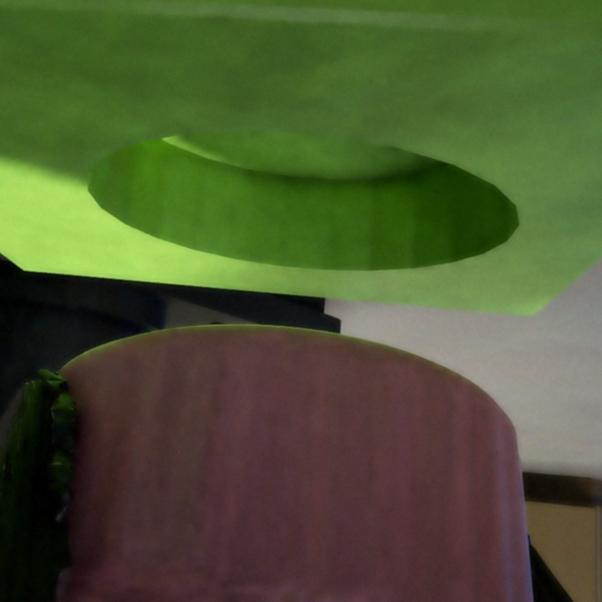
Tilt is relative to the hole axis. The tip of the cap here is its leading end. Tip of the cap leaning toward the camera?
No

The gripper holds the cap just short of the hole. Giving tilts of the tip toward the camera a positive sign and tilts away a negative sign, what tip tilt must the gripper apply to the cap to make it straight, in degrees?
+17°

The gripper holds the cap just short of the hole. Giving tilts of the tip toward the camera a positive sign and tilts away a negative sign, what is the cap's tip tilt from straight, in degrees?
-17°

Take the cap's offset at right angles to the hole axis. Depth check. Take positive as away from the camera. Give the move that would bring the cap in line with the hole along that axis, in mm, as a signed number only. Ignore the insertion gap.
+5.3

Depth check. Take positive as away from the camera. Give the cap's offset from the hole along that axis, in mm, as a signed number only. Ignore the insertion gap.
-5.3

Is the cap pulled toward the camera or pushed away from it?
pulled
